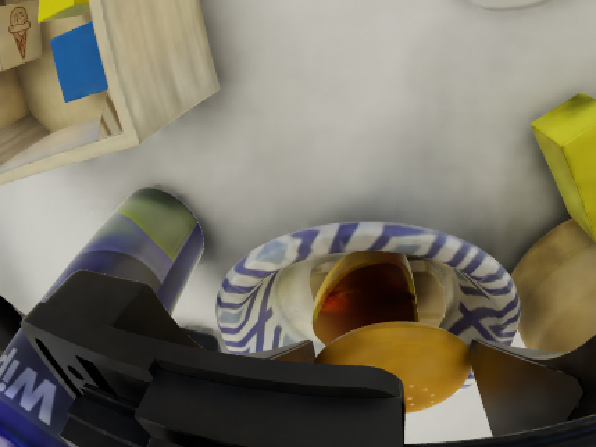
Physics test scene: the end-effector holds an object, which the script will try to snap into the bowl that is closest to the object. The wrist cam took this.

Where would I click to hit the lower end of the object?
x=390, y=362
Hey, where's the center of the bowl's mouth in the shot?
x=369, y=351
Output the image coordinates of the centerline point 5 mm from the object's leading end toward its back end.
x=391, y=371
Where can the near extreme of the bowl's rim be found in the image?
x=360, y=250
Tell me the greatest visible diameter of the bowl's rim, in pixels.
266 px
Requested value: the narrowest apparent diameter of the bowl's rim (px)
155 px
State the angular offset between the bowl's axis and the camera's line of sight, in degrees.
56 degrees
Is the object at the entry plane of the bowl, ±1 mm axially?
No
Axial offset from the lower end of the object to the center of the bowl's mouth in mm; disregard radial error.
7.8 mm
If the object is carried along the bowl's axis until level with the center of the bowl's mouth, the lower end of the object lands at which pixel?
x=389, y=349
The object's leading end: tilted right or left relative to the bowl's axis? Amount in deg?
Left, 1 degree
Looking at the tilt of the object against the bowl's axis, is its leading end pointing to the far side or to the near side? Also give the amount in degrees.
Near side, 1 degree
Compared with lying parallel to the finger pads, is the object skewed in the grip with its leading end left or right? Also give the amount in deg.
Unclear from this view: probably between 10 degrees left and 19 degrees right. I'd look again from closer, or from another side.
